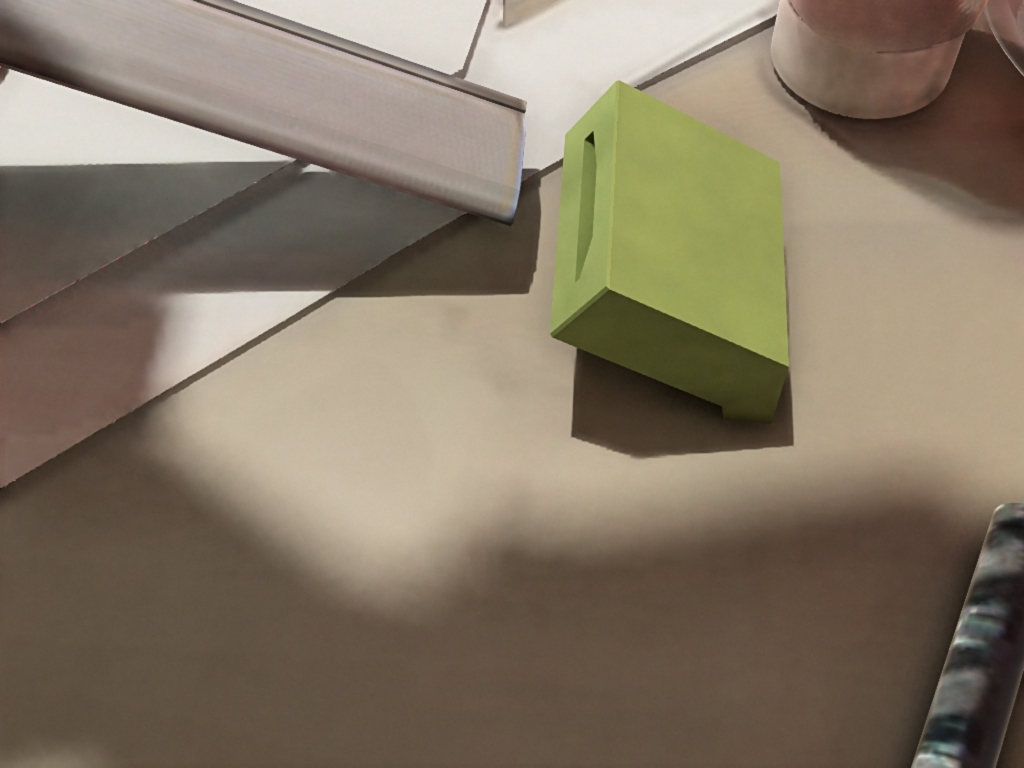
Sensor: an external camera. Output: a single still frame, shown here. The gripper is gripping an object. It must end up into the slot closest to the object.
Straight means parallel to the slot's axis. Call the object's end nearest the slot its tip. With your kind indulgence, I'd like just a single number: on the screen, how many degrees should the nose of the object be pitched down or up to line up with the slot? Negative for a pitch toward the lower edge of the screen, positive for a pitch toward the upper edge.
-6°
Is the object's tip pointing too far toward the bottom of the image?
No
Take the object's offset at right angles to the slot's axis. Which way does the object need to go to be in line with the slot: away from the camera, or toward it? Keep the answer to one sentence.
It needs to go toward the camera.
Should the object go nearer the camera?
Yes
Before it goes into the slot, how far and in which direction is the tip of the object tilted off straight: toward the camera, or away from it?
7° toward the camera
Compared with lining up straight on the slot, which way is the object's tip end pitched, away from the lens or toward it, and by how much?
Toward the lens, 7°
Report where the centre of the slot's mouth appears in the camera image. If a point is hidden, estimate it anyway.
[587, 201]
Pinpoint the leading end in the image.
[520, 160]
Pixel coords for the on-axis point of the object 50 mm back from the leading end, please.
[270, 77]
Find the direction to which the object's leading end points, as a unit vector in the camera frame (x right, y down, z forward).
[0.93, 0.26, 0.27]
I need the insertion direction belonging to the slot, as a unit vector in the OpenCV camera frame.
[0.86, 0.33, 0.40]
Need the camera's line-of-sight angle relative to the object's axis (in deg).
77°
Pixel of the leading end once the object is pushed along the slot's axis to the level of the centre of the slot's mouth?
[536, 167]
